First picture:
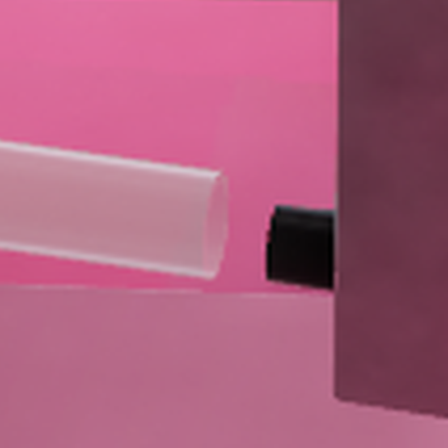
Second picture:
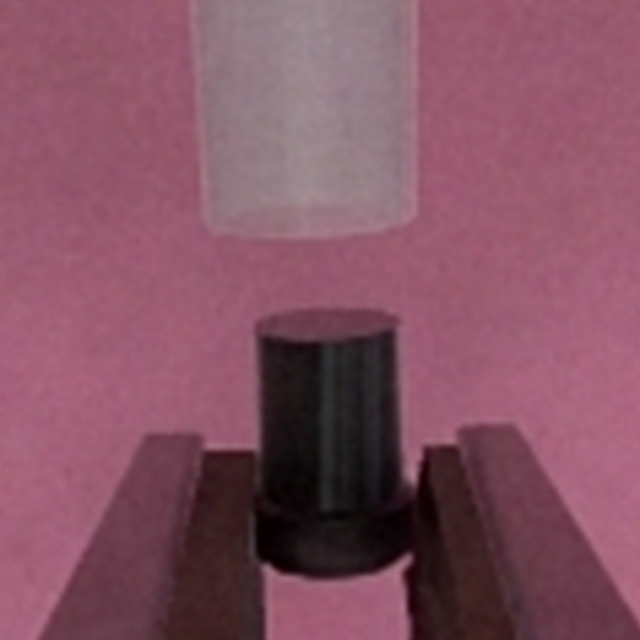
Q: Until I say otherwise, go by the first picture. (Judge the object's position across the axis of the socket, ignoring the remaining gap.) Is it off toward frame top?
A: No
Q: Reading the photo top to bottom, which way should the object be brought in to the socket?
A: Toward the top
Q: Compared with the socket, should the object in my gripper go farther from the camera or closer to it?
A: It should go closer to the camera.
